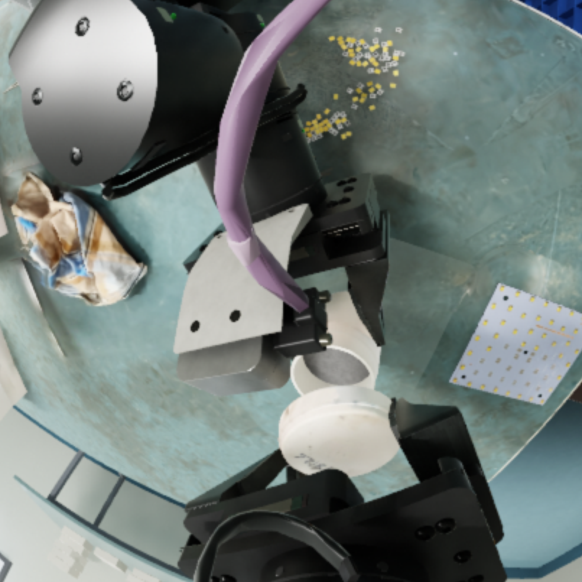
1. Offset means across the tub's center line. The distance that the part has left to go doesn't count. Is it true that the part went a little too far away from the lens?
No
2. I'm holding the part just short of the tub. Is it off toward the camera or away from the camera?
It's off toward the camera.
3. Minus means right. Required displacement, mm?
10.4 mm
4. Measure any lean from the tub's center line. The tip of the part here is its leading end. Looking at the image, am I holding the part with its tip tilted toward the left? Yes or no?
Yes
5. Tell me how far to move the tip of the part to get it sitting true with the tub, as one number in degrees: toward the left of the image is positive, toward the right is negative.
-16°
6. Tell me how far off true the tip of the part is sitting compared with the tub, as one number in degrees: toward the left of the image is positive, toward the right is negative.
16°
